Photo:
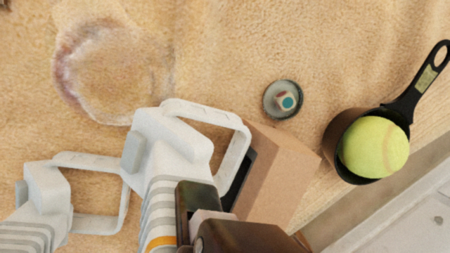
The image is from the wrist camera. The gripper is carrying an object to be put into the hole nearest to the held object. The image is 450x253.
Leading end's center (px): (234, 159)
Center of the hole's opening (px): (228, 190)
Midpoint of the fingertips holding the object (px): (183, 209)
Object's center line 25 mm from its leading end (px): (209, 154)
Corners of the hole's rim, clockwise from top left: (238, 146), (252, 161), (218, 236), (209, 215)
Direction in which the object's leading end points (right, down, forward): [0.90, 0.22, 0.38]
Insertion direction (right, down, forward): [0.87, 0.25, 0.43]
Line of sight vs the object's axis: 64°
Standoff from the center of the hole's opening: 4 mm
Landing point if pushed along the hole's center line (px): (238, 160)
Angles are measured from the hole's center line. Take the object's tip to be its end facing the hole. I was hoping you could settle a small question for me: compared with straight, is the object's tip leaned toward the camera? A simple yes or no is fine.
Yes
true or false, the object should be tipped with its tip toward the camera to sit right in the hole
false
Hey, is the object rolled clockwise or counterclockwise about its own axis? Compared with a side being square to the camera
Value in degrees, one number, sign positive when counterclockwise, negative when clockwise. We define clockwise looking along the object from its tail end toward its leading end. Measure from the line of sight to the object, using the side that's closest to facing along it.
-30
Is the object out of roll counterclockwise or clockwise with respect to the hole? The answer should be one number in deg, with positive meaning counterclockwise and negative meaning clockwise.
-7
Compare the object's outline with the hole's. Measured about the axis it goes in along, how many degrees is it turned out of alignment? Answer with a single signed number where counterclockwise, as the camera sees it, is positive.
-7 degrees
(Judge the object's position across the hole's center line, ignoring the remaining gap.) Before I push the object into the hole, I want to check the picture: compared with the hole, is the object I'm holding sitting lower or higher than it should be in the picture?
higher
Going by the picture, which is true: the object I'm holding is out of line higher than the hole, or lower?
higher
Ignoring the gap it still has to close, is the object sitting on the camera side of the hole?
Yes
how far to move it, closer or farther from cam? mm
farther, 8 mm
